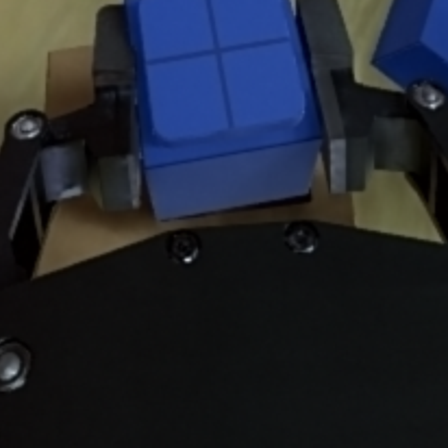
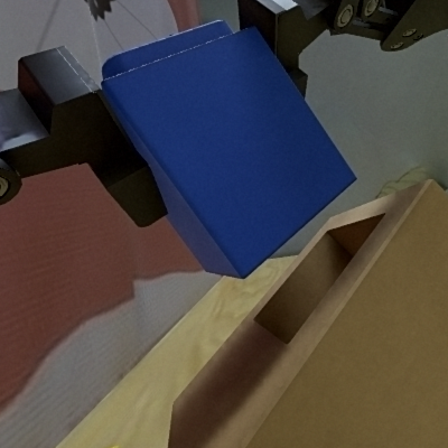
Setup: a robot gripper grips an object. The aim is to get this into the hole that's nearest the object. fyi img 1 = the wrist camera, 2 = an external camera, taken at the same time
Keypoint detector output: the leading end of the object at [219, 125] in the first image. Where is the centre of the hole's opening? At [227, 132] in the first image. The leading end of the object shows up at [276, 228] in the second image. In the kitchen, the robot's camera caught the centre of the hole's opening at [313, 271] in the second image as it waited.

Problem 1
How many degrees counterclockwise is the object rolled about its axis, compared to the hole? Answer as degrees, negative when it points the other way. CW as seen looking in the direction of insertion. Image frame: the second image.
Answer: 5
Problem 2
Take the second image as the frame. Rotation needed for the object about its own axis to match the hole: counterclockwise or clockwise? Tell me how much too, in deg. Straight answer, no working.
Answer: Clockwise, 5 degrees
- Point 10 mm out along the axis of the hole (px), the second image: [284, 242]
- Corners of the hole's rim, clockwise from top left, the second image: [327, 230], [387, 212], [287, 345], [252, 319]
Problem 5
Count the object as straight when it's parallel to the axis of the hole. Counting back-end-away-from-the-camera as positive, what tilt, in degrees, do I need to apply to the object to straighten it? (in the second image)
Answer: 5 degrees
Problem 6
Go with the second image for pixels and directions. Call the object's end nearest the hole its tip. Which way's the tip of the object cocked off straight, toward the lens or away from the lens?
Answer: Away
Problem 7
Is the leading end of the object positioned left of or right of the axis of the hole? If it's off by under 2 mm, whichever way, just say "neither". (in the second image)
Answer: neither
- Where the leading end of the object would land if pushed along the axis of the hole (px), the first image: [228, 152]
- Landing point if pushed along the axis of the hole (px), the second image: [319, 271]
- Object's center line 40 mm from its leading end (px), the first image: [217, 57]
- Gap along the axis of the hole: 14 mm
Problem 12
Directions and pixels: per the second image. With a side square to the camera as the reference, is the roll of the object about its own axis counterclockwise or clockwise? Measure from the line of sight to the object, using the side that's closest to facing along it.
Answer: Counterclockwise
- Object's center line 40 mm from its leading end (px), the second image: [173, 82]
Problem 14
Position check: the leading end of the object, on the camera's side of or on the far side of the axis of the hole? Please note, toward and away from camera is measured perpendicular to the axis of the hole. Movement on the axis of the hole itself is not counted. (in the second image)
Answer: Camera's side
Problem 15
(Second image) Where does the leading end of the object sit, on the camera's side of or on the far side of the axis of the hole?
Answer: Camera's side
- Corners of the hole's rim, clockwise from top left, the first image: [153, 72], [288, 52], [312, 202], [158, 222]
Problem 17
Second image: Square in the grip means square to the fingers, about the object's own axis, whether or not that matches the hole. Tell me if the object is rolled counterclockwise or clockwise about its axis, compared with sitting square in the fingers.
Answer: Counterclockwise
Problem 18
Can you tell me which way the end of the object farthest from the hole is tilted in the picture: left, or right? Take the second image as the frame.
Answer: Right
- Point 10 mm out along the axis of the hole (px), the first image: [220, 113]
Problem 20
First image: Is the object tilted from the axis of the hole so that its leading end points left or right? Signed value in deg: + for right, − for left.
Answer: -6
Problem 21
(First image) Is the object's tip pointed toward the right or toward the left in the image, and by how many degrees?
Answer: Toward the left, 6°
